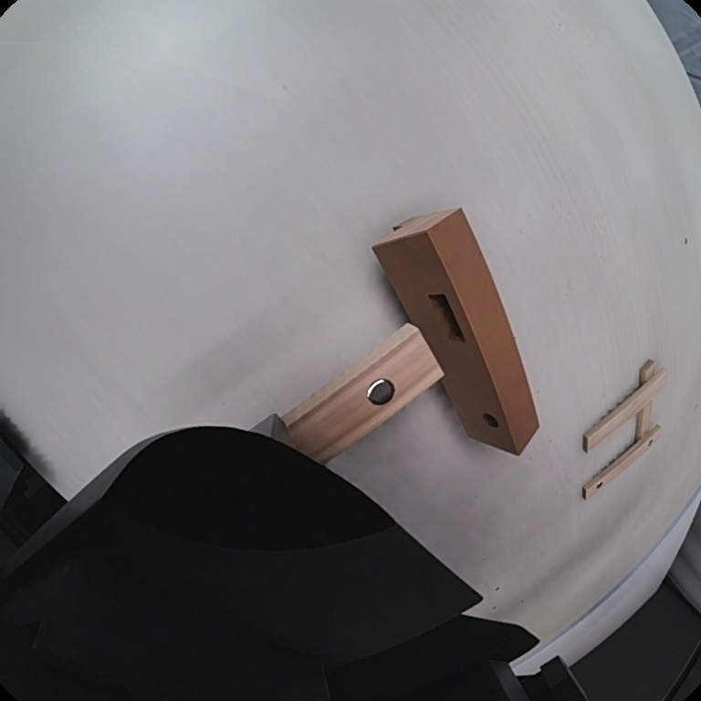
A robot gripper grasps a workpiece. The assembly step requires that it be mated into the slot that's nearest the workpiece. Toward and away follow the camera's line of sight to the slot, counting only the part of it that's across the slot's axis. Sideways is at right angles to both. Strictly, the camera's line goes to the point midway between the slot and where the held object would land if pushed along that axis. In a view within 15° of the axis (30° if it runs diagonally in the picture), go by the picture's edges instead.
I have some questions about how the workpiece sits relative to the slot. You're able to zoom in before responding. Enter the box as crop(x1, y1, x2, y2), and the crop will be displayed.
crop(250, 150, 620, 520)
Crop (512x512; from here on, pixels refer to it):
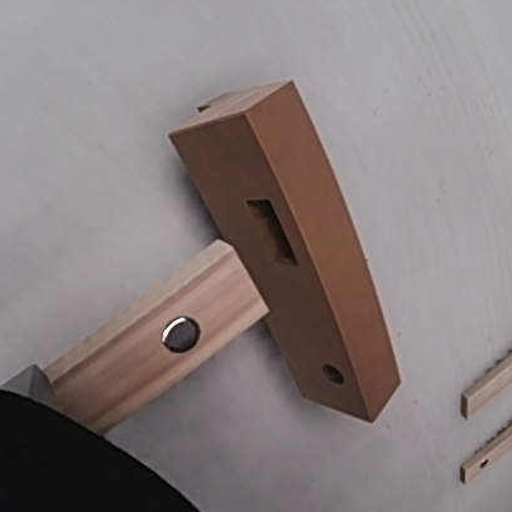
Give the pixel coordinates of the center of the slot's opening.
(273, 233)
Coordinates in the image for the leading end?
(244, 275)
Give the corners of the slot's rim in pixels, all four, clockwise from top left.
(245, 200), (269, 199), (299, 265), (275, 263)
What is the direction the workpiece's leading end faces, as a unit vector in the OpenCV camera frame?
[0.80, -0.60, 0.04]
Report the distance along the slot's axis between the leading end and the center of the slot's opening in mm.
19.3 mm
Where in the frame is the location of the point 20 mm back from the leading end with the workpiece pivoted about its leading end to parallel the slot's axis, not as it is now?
(177, 338)
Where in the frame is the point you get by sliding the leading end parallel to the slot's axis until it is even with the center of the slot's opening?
(297, 224)
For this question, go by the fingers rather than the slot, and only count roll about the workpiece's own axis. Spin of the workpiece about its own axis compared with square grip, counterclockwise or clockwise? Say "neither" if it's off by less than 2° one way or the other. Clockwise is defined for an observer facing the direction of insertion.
neither
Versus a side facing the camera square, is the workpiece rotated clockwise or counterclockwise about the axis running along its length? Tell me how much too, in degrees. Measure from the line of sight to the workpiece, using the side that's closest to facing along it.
31° clockwise
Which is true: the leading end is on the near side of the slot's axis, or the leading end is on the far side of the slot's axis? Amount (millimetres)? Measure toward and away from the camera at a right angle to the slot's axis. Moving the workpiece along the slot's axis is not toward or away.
9.7 mm to the near side
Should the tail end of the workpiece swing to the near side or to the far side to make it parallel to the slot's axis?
near side
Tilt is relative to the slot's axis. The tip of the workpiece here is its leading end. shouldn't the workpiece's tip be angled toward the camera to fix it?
no
